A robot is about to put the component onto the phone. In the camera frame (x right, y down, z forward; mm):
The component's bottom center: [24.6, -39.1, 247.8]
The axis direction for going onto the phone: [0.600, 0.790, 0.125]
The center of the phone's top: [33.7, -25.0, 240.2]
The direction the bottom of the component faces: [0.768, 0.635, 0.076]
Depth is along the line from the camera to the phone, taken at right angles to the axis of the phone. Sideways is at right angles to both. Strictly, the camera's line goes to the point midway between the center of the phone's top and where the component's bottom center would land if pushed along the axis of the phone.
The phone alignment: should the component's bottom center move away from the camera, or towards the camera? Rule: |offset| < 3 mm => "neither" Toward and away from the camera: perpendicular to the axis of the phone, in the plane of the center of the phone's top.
Towards
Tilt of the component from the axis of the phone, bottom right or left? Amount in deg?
13° right
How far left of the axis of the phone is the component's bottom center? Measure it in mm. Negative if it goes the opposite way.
0
